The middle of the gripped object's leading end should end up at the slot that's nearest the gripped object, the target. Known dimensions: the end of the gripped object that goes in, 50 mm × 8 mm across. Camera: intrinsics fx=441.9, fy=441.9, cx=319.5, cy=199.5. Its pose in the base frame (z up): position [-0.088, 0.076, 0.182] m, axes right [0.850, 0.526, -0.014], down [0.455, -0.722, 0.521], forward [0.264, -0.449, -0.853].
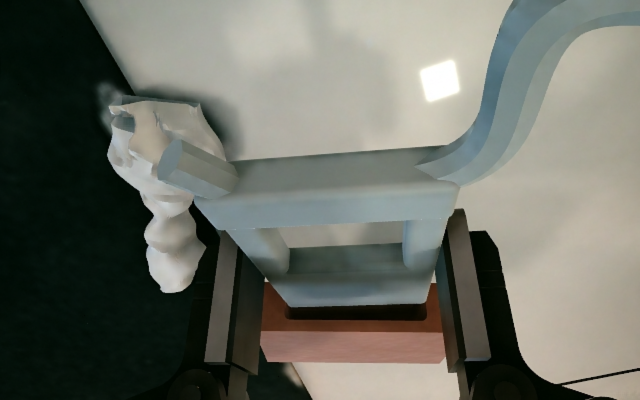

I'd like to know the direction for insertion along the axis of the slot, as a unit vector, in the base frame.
[0.48, -0.77, -0.42]

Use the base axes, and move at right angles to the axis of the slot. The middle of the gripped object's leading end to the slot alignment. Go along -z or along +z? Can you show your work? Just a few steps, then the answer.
Move right ≈ 0.3 mm, along [0.87, 0.46, 0.16]
Move to the far side ≈ -1.8 mm, along [-0.07, 0.45, -0.89]
z: 0.3 × 0.16 + -1.8 × -0.89 = 1.6 mm
So: +z

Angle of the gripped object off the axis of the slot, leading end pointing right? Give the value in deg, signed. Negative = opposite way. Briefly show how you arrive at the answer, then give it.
Leading end at [355, 295]
50 mm back along its center line: [342, 245]
If it were straight, that would be at [366, 226]
The difference has a component of 20.4 px left
At about 3.74 px/mm, that's 20.4 / 3.74 = 5.5 mm
Its rear end leans asin(5.5 / 50) = 6° that way, so its leading end points right
So: 6

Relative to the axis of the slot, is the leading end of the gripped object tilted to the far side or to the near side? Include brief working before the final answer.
If it were straight, the gripped object would be seen about 22° from end-on
It's seen about 15° from end-on
Its rear end leans 22 - 15 = 7° to the near side, so its leading end points to the far side
So: far side

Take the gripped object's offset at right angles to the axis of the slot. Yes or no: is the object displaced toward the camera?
No

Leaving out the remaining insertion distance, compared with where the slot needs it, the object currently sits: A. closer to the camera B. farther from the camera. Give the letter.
B
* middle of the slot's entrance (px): [355, 305]
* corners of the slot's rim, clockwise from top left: [285, 291], [424, 292], [427, 320], [283, 319]
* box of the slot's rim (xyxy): [283, 291, 427, 320]
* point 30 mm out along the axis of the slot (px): [360, 272]
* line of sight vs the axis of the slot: 21 degrees
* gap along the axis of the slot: 5.6 mm
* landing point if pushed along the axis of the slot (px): [355, 301]
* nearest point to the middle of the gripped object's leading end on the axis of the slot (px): [356, 300]
